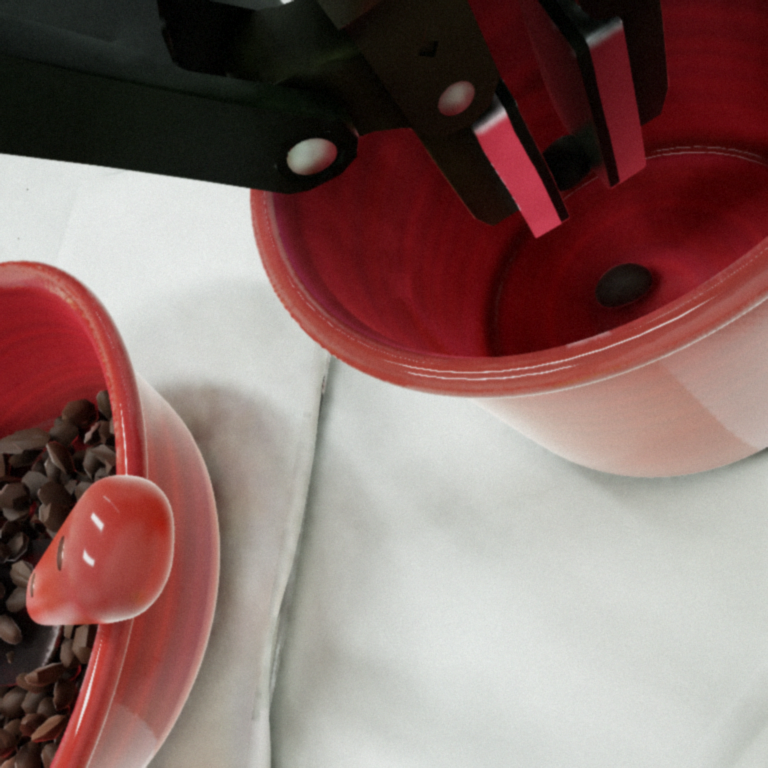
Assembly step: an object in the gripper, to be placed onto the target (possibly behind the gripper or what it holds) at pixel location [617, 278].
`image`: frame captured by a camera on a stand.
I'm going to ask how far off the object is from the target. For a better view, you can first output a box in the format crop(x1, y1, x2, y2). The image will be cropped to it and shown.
crop(500, 140, 710, 350)
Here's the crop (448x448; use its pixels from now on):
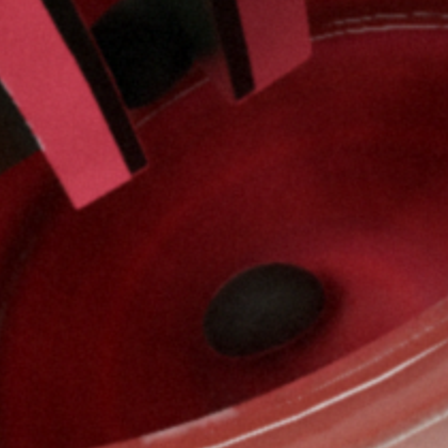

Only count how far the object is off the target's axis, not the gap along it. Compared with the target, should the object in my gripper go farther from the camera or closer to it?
It should go closer to the camera.

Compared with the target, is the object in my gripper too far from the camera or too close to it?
It's too far from the camera.

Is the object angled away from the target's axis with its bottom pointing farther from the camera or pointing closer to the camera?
farther

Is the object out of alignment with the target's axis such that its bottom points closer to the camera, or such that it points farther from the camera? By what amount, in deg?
farther, 4.9°

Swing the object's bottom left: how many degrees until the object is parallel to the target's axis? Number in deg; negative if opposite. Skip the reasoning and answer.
-1.2
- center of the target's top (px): [250, 295]
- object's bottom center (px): [142, 62]
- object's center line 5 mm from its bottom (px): [127, 31]
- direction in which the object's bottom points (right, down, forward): [0.47, 0.24, 0.85]
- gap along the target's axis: 34.1 mm
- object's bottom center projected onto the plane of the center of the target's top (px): [247, 243]
